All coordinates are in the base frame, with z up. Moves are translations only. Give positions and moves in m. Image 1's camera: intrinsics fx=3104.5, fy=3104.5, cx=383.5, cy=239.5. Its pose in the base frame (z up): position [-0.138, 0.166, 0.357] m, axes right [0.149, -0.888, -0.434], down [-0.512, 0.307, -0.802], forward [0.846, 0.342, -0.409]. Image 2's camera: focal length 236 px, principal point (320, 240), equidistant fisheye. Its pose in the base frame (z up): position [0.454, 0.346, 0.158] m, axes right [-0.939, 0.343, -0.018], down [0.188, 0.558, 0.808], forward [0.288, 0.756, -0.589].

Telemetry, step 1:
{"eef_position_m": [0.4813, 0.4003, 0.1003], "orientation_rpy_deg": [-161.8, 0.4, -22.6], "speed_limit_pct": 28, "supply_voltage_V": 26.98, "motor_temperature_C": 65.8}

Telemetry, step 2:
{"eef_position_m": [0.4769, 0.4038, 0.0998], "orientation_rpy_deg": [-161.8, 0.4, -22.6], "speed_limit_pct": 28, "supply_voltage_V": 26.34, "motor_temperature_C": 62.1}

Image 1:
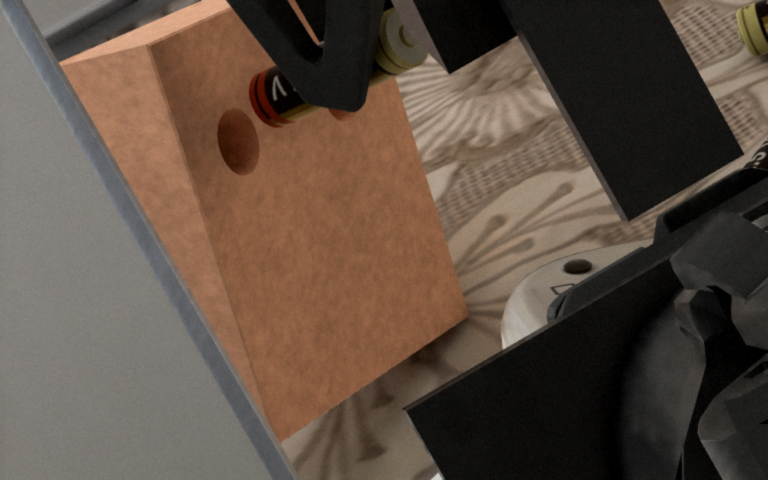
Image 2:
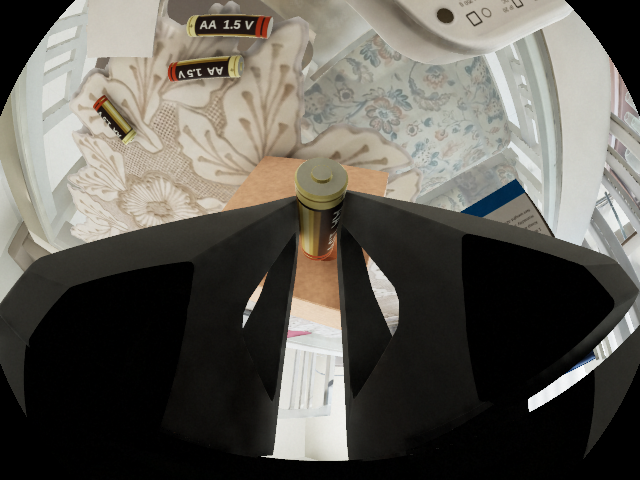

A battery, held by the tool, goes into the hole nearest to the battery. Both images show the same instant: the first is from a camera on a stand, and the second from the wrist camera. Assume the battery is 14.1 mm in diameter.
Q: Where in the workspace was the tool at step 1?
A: [0.4813, 0.4003, 0.1003]
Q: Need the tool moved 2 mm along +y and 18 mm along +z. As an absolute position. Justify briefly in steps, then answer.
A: Now at [0.4769, 0.4038, 0.0998]
Move by [0.0000, 0.0020, 0.0180]
x: 0.4769 + 0.0000 = 0.4769
y: 0.4038 + 0.0020 = 0.4058
z: 0.0998 + 0.0180 = 0.1178
So: [0.4769, 0.4058, 0.1178]
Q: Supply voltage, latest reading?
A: 26.34 V
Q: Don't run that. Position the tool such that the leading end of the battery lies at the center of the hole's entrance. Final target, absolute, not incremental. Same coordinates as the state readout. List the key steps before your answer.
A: Now at [0.4769, 0.4038, 0.0998]
Move by [-0.0005, 0.0120, -0.0069]
x: 0.4769 - 0.0005 = 0.4764
y: 0.4038 + 0.0120 = 0.4158
z: 0.0998 - 0.0069 = 0.0929
So: [0.4764, 0.4158, 0.0929]
